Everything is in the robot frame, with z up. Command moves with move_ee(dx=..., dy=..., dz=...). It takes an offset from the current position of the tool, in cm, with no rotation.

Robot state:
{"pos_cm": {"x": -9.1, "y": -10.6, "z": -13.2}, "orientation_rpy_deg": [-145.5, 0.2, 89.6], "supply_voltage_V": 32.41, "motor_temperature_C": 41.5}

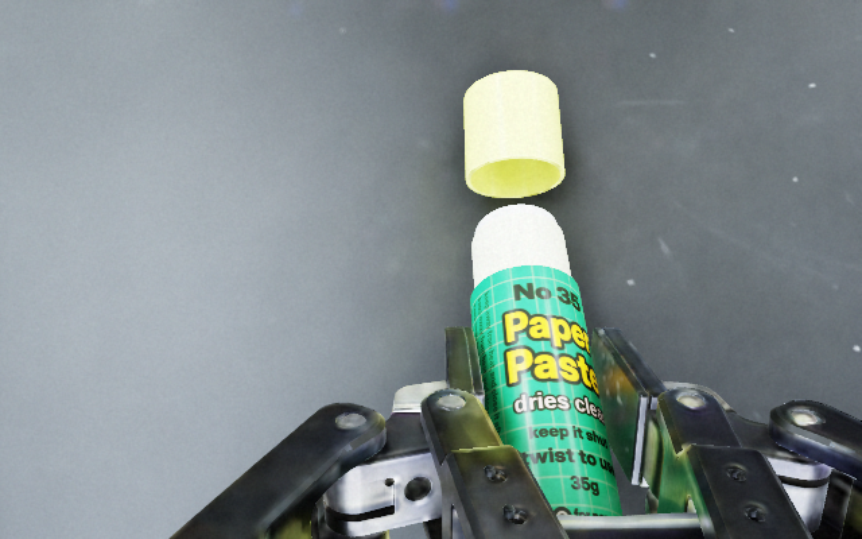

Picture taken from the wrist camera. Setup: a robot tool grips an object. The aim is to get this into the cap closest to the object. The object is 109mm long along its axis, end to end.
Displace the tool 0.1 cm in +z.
move_ee(dx=0.0, dy=0.0, dz=0.1)
